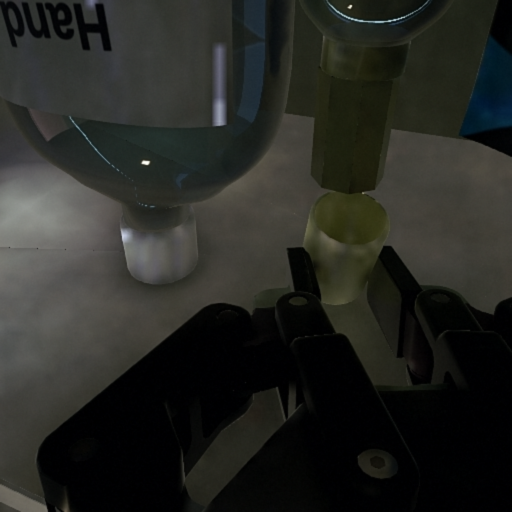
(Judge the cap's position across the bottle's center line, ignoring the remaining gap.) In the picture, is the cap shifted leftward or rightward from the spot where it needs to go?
It's shifted rightward.

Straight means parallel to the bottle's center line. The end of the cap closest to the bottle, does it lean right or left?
It leans right.

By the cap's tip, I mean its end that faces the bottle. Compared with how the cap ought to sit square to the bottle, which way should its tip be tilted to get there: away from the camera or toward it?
Away from the camera

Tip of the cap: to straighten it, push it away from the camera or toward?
Away

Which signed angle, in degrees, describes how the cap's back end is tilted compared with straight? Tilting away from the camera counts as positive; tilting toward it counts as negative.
+16°
